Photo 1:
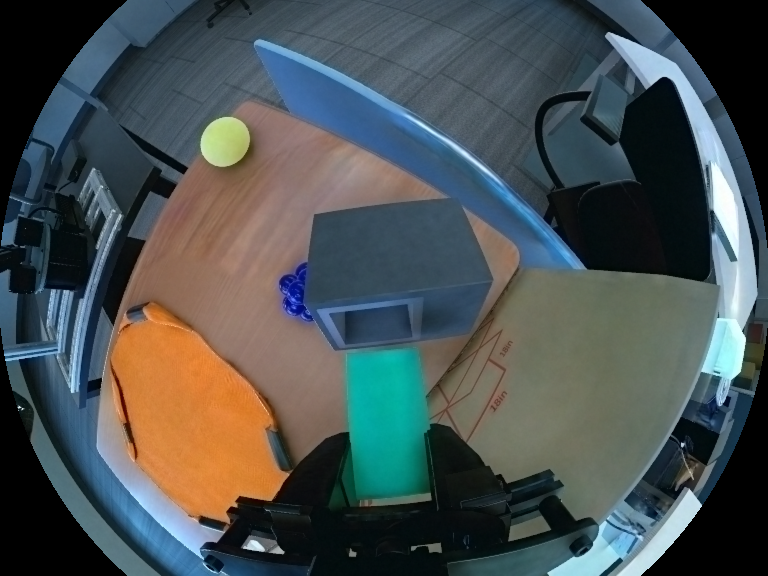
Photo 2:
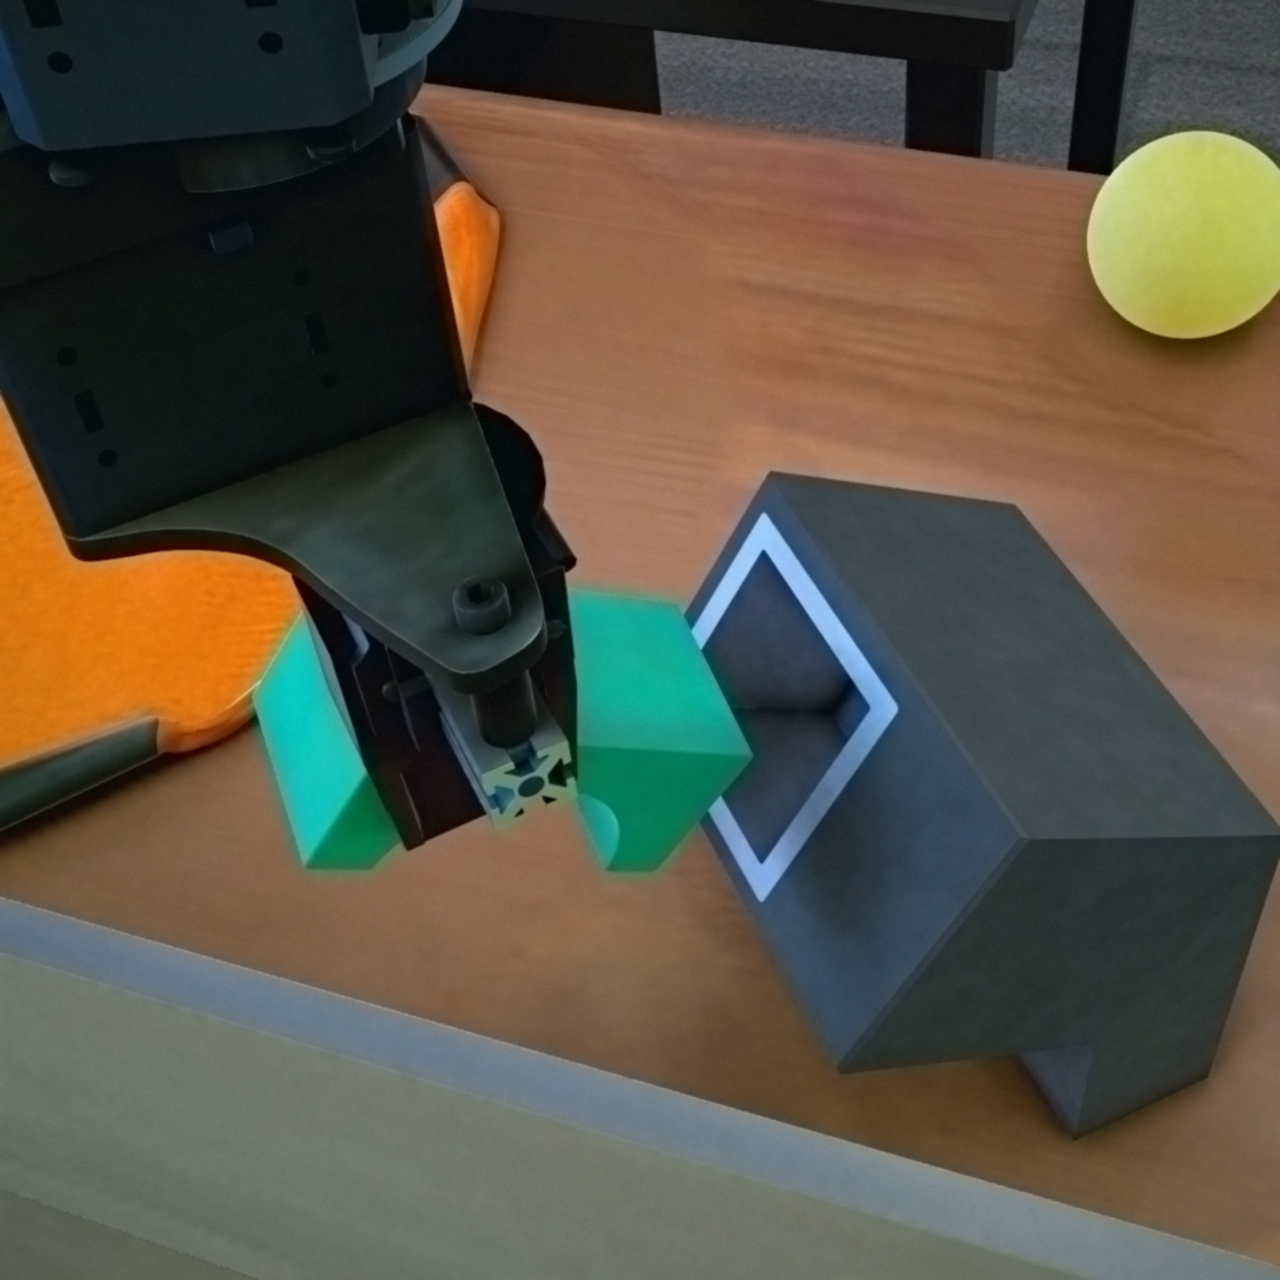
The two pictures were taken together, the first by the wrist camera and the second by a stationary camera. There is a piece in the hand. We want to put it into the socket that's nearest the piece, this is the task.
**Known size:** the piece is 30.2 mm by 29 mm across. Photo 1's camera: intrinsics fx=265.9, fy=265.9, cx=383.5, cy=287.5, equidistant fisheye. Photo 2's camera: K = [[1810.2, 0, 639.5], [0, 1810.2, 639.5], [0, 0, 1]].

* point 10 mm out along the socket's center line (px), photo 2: [712, 703]
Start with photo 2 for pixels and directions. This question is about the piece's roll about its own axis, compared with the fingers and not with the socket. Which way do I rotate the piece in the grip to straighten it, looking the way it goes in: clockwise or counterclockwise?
counterclockwise
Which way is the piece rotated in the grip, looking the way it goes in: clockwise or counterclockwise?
clockwise
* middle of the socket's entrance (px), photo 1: [375, 326]
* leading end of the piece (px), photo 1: [382, 362]
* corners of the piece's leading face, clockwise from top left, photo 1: [346, 352], [417, 346], [411, 370], [353, 374]
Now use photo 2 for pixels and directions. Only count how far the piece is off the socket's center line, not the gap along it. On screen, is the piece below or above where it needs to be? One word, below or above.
below
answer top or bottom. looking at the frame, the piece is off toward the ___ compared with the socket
bottom
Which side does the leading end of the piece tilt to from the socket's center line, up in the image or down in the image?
down
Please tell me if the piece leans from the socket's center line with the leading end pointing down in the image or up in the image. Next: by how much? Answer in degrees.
down, 2°
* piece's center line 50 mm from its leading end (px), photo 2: [382, 718]
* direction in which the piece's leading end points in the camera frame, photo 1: [-0.09, -0.79, 0.61]
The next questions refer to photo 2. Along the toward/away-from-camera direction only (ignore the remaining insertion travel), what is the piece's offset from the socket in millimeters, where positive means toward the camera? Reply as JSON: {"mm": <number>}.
{"mm": -3.1}
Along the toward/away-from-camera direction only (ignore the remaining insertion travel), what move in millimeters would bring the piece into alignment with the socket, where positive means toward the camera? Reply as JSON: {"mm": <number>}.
{"mm": 3.1}
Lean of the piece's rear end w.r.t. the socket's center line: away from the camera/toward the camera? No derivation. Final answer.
toward
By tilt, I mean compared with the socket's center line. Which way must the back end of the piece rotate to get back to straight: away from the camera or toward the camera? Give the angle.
Away from the camera, 2°
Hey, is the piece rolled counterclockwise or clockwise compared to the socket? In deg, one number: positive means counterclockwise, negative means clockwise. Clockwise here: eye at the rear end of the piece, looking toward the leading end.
-5
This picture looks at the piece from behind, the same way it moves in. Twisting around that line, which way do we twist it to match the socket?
Counterclockwise.
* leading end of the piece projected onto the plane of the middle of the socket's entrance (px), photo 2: [749, 739]
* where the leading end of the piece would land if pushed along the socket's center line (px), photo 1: [379, 331]
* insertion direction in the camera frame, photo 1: [-0.09, -0.82, 0.57]
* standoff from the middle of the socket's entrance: 16.0 mm
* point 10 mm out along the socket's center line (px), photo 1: [376, 346]
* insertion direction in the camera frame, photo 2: [0.81, 0.05, 0.58]
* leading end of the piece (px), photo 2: [667, 737]
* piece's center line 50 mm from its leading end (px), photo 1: [393, 471]
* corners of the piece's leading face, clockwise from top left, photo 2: [680, 601], [756, 755], [655, 873], [588, 721]
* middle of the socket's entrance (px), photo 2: [762, 705]
